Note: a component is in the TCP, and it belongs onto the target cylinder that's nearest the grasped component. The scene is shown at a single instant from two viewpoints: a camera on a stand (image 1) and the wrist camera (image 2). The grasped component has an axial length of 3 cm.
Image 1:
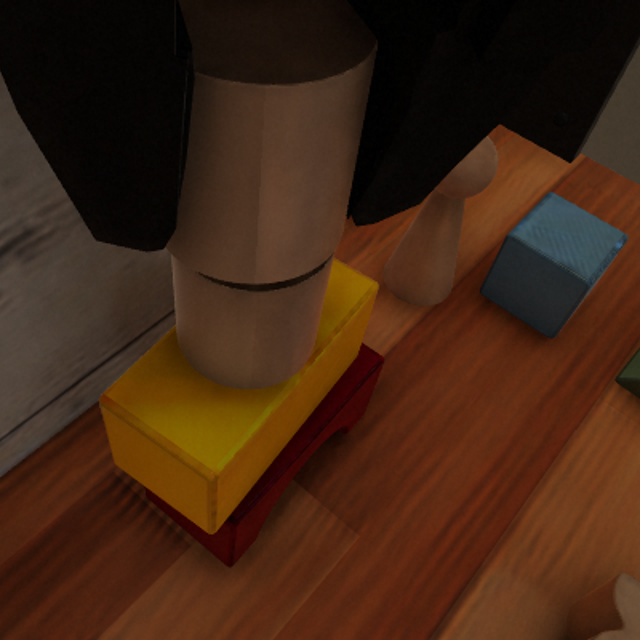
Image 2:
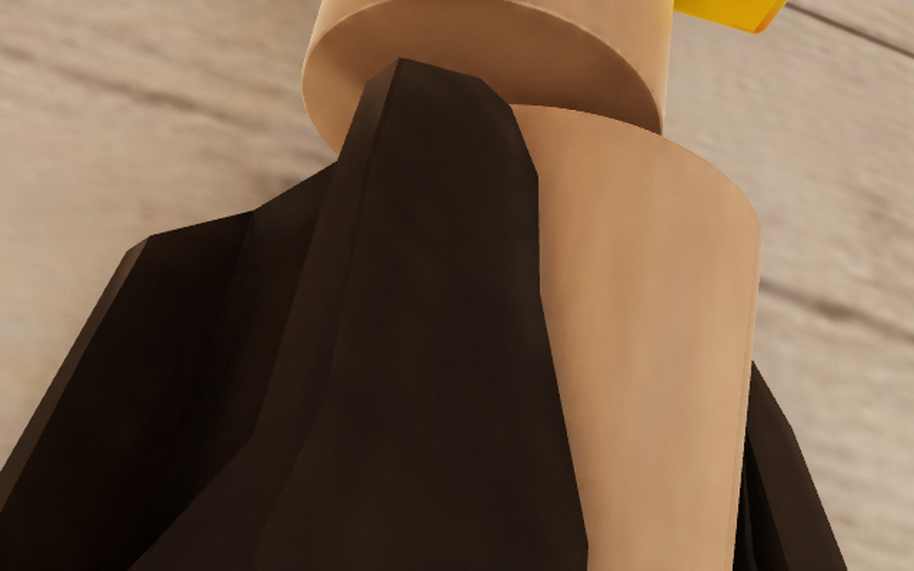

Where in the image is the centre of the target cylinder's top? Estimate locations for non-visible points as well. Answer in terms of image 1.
(254, 227)
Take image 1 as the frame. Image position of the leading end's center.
(250, 217)
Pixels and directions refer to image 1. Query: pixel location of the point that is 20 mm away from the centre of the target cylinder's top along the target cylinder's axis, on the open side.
(262, 127)
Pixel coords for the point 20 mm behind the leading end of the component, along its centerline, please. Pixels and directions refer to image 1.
(255, 98)
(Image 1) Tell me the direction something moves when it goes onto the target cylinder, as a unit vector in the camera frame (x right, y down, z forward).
[-0.11, 0.59, 0.80]
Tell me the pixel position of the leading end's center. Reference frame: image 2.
(555, 224)
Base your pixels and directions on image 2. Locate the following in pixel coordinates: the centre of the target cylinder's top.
(478, 127)
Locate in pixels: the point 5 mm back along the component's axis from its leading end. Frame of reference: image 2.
(542, 285)
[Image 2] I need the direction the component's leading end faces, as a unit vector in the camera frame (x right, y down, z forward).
[0.22, -0.88, 0.41]
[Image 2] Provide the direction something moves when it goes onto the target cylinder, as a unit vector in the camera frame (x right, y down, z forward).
[0.18, -0.87, 0.46]
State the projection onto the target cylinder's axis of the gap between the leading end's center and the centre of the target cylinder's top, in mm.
8.9
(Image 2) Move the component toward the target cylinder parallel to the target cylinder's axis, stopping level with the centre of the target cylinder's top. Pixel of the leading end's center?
(570, 125)
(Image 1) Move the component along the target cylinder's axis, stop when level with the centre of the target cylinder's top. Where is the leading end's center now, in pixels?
(247, 258)
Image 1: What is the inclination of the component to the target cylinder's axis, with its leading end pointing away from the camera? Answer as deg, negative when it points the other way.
-3
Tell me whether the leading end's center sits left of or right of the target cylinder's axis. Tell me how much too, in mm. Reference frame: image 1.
0.9 mm left
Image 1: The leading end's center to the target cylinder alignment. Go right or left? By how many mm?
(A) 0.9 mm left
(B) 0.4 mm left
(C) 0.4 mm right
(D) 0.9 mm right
D
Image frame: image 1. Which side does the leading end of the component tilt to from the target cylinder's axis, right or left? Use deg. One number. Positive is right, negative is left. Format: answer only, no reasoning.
1
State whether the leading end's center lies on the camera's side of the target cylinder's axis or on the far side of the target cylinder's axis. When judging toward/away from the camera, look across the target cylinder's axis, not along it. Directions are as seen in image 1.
camera's side
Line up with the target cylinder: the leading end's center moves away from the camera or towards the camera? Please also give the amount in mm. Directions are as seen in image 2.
2.2 mm away
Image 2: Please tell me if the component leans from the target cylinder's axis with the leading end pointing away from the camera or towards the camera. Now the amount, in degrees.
3° towards
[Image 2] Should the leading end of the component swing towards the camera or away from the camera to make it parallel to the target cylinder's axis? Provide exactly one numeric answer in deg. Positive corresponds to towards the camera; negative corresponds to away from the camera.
-3
